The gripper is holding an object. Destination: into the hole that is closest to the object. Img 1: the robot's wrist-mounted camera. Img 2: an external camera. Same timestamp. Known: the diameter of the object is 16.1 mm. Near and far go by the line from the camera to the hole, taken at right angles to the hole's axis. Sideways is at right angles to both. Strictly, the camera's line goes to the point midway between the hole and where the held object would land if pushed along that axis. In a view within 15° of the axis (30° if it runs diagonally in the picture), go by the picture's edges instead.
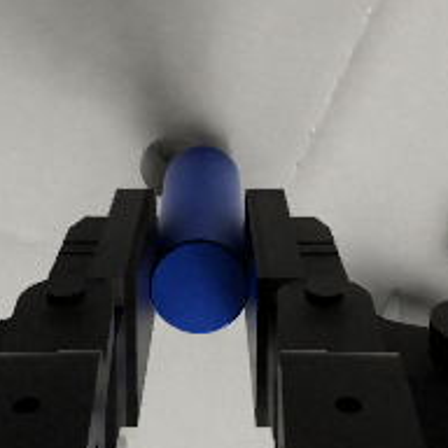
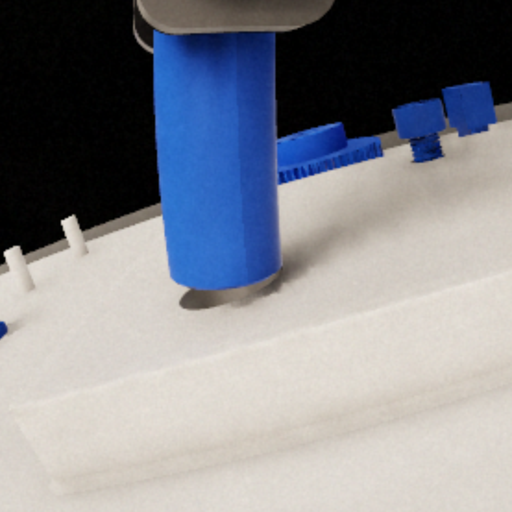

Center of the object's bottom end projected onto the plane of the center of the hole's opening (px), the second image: (234, 293)
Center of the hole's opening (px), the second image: (230, 282)
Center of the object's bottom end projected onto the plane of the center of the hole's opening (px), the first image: (203, 172)
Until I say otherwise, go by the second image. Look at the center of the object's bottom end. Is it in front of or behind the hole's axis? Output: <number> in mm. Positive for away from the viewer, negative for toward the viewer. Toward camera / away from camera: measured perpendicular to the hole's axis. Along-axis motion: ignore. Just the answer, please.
-5.6
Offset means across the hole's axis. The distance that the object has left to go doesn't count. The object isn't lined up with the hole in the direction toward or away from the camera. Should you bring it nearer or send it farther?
Farther
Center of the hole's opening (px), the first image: (178, 169)
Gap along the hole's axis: 3.5 mm
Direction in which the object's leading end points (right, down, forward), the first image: [-0.01, -0.16, 0.99]
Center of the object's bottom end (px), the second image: (226, 270)
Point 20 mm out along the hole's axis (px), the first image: (166, 224)
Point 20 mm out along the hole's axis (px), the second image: (187, 156)
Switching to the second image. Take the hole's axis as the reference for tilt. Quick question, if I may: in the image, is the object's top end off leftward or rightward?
It is off 14° rightward.
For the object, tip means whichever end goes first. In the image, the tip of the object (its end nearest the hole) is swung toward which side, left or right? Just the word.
left
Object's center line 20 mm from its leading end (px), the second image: (215, 126)
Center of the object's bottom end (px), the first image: (202, 181)
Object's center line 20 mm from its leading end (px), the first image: (201, 217)
